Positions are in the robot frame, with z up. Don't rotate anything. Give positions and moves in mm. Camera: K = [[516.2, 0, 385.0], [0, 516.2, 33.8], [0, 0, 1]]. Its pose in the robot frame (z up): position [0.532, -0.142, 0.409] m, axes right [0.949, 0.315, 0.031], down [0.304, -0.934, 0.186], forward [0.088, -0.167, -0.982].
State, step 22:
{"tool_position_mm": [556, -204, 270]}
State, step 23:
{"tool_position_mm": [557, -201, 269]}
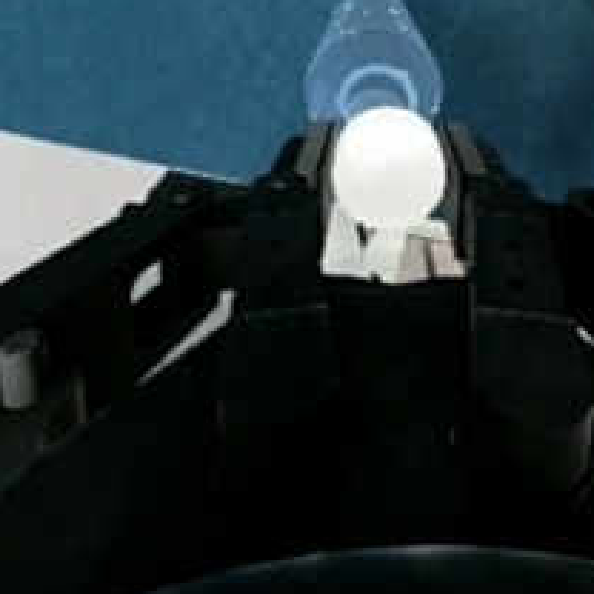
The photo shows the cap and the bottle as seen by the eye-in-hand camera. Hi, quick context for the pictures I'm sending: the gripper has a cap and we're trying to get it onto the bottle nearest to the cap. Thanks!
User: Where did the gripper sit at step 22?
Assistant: [556, -204, 270]
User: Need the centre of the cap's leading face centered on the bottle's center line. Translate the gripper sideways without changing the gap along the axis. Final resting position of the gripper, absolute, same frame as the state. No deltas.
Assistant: [555, -202, 269]
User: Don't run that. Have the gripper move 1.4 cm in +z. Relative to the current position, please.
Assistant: [0, 0, 14]
